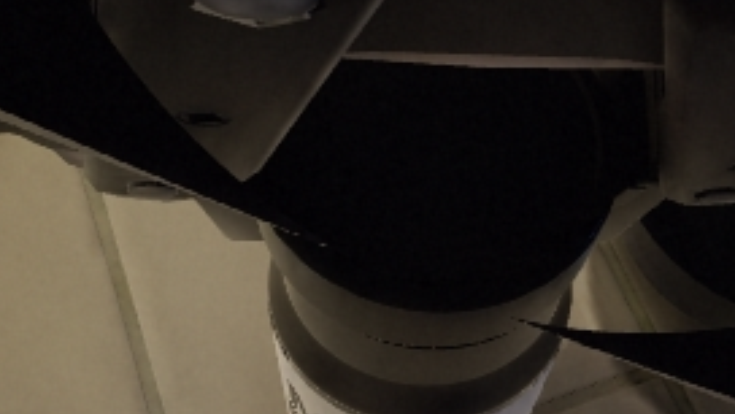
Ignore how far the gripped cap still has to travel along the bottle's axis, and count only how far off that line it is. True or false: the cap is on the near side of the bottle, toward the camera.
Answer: False
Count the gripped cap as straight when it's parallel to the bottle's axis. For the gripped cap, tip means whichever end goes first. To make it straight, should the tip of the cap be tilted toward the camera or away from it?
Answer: The tip should be tilted 4° toward the camera.
